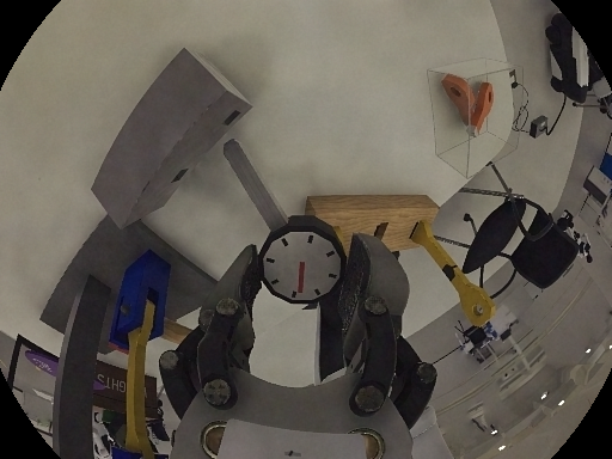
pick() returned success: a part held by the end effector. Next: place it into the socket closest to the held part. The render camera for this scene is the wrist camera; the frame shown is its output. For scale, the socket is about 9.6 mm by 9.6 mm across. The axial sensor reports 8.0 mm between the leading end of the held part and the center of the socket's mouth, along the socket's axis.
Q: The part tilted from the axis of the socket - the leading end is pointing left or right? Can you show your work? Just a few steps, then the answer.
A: Leading end at (229,141)
50 mm back along its center line: (280,225)
If it were straight, that would be at (295,214)
The difference has a component of 18.4 px left
At about 1.96 px/mm, that's 18.4 / 1.96 = 9.4 mm
Its back end leans asin(9.4 / 50) = 11° that way, so its leading end points right
So: right
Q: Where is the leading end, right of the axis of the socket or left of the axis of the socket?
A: left
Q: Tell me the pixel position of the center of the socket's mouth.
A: (231,118)
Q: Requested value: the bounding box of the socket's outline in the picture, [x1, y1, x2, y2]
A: [221, 110, 241, 125]
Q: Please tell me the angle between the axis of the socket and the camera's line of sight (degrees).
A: 72
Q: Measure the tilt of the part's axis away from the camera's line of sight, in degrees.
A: 76
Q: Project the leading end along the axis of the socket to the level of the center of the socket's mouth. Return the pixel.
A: (219,130)
